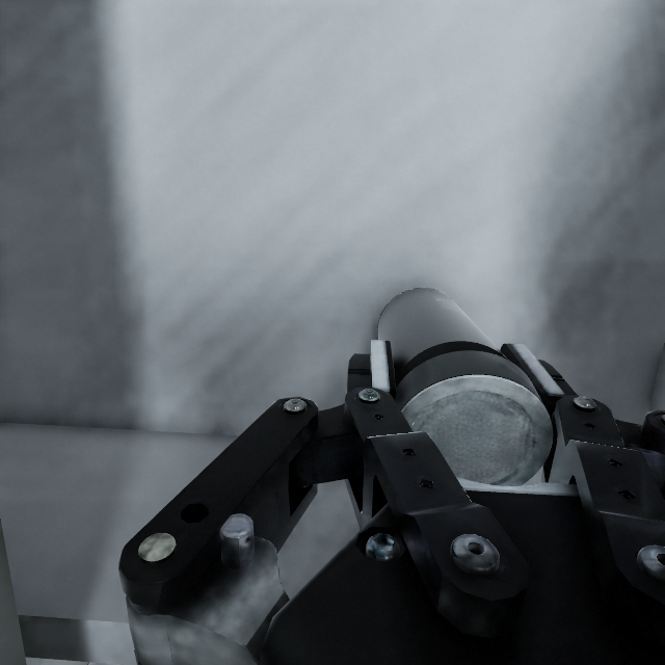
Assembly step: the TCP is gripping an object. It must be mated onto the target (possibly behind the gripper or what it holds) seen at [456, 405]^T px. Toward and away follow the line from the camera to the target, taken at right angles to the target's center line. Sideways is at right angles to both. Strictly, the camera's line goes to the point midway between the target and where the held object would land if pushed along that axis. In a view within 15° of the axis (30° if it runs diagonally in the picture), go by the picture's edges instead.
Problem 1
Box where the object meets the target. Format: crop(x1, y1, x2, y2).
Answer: crop(350, 280, 590, 520)
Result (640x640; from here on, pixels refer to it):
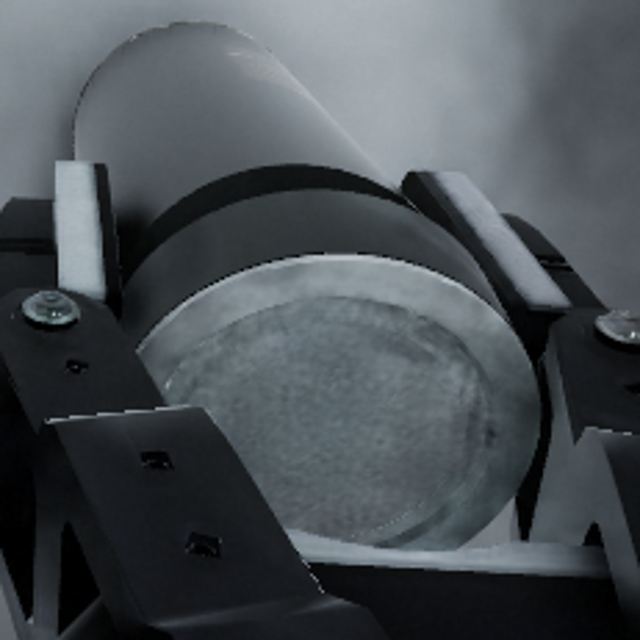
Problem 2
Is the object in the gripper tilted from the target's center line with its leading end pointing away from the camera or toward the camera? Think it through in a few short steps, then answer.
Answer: Leading end at (297, 359)
10 mm back along its center line: (314, 419)
If it were straight, that would be at (318, 402)
The difference has a component of 15.3 px away from the camera
At about 9.29 px/mm, that's 15.3 / 9.29 = 1.6 mm
Its back end leans asin(1.6 / 10) = 9° that way, so its leading end points toward the camera
=> toward
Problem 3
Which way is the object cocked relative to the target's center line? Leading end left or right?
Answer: right
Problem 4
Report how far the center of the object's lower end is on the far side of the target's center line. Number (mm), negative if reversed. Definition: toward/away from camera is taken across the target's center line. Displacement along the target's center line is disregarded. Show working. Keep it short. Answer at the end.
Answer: Leading end at (297, 359), target at (282, 334)
Gap along the axis ≈ 10.8 mm
Pushed straight on, it lands at (278, 318)
Its miss has a component of 17.0 px toward the camera
Scale that way ≈ 8.16 px/mm
Offset = 17.0 / 8.16 = 2.1 mm
=> -2.1
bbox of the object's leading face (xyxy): [102, 190, 499, 507]
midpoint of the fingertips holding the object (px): (246, 228)
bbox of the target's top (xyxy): [103, 164, 466, 493]
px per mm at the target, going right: 8.9
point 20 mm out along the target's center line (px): (320, 417)
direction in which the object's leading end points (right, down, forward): [0.07, -0.44, 0.89]
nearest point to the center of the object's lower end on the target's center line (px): (302, 376)
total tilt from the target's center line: 11°
